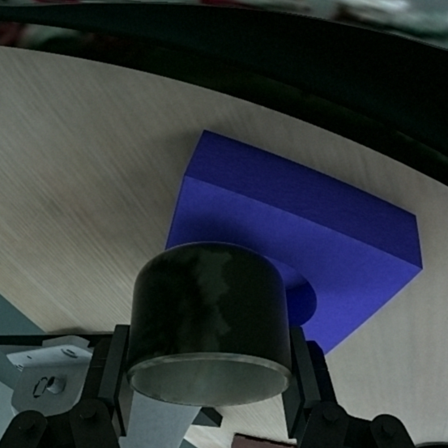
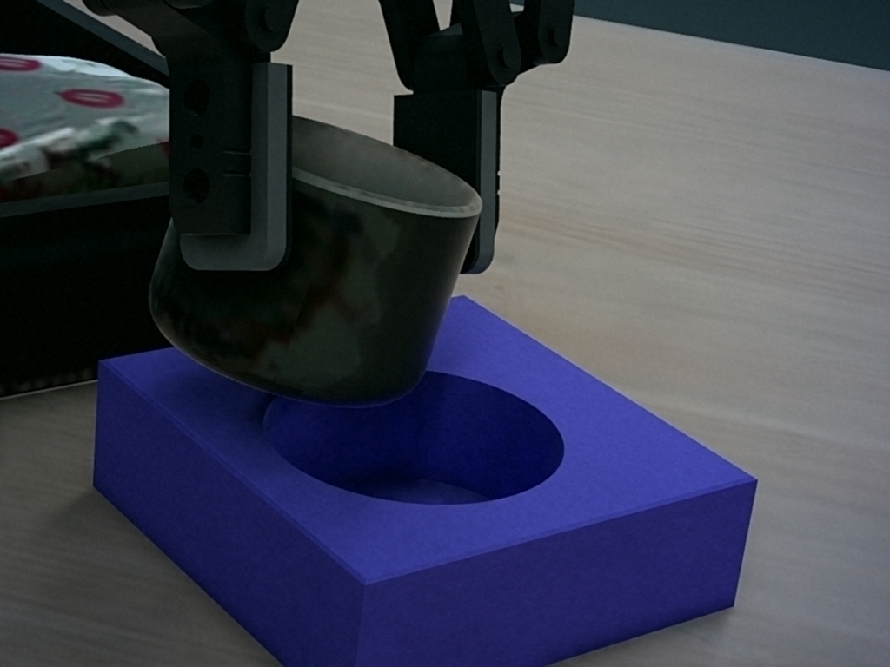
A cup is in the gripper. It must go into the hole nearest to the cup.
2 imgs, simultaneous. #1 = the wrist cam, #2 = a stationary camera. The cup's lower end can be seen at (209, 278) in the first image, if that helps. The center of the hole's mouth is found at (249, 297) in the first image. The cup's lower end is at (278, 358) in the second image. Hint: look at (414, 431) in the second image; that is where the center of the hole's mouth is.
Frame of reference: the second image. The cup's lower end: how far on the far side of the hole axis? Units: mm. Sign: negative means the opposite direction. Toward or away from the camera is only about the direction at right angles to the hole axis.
3.5
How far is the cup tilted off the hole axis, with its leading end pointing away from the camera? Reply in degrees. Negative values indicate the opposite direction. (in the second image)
-8
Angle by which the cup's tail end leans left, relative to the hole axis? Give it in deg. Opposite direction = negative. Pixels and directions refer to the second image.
-12
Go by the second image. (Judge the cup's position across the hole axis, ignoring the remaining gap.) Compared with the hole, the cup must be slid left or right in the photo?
Right
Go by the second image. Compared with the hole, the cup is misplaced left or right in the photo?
Left
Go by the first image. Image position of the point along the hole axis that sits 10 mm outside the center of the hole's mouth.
(245, 315)
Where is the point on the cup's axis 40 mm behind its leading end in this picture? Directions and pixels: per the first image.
(208, 376)
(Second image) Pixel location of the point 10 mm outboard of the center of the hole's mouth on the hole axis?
(419, 387)
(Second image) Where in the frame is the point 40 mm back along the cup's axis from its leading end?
(337, 173)
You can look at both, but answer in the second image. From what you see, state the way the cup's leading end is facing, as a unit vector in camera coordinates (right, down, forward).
[-0.31, 0.91, 0.26]
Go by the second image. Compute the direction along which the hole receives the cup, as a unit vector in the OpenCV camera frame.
[-0.11, 0.91, 0.40]
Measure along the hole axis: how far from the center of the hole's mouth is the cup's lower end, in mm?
11.7 mm
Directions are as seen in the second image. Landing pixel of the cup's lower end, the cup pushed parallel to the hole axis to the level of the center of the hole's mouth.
(273, 410)
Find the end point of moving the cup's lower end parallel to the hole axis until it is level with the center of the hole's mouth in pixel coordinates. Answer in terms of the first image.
(215, 256)
